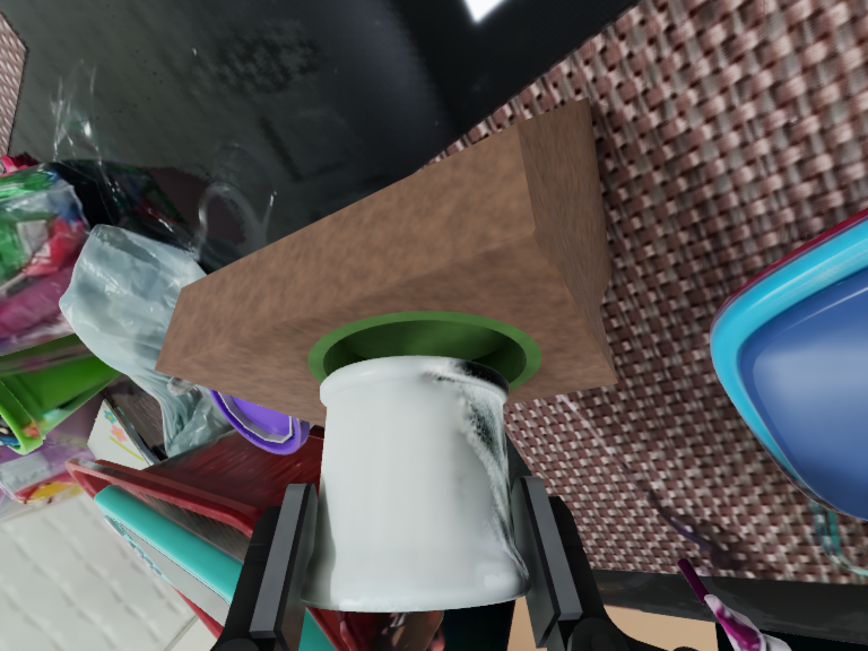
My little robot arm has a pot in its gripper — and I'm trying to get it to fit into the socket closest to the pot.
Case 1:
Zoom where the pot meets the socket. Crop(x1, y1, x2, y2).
crop(200, 190, 650, 640)
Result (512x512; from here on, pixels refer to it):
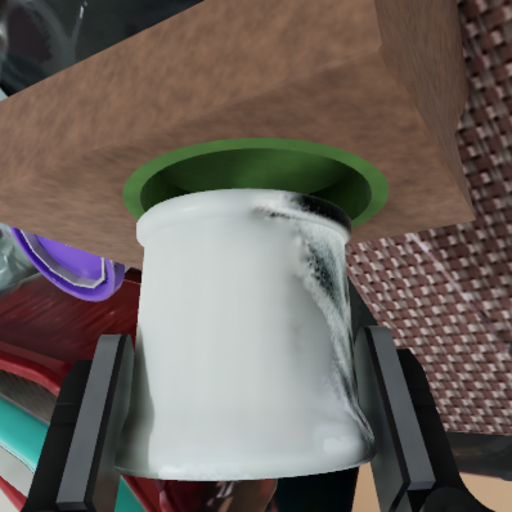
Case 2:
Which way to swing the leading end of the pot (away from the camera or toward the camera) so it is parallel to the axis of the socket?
Away
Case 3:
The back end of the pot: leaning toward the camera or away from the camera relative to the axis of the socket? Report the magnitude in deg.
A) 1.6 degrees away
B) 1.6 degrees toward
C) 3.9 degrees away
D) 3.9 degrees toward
C
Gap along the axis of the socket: 2.7 mm
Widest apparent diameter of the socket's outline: 231 px
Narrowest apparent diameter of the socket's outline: 95 px
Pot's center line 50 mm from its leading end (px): (245, 408)
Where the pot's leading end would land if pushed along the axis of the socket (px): (245, 217)
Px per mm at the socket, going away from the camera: 1.4
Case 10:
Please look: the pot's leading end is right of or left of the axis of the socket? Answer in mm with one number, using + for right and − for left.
-3.4
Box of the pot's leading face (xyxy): [138, 187, 350, 251]
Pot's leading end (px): (245, 225)
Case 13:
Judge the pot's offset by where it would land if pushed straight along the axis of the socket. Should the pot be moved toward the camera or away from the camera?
toward the camera
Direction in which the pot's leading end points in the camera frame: [-0.02, -0.90, 0.43]
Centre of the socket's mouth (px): (256, 205)
